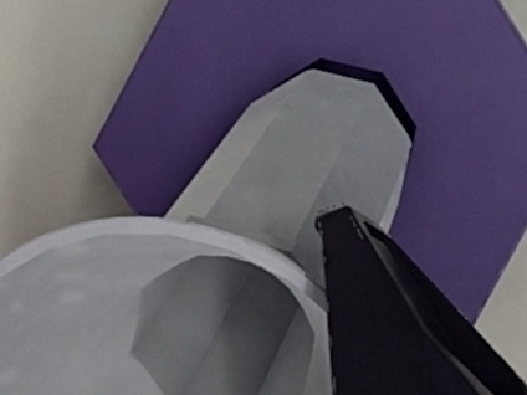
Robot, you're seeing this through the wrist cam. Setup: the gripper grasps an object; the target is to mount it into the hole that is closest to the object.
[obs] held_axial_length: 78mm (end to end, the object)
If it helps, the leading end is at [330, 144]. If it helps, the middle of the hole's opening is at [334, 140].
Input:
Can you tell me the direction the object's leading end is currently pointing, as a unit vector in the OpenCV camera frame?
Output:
[0.11, -0.24, 0.96]
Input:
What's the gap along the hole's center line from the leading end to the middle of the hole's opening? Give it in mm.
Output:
Unclear from nearly end-on: roughly 12 to 34 mm. A side view would help.
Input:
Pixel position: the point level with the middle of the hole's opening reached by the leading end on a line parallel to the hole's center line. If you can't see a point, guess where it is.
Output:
[341, 127]
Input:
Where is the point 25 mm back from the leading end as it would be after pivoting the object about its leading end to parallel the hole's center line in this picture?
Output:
[308, 175]
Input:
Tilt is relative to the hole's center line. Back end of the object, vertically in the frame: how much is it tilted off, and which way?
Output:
11°, down
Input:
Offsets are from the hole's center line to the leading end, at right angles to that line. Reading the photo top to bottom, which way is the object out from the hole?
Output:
Toward the top
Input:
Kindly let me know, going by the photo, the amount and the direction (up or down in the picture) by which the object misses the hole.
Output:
Up, 2 mm
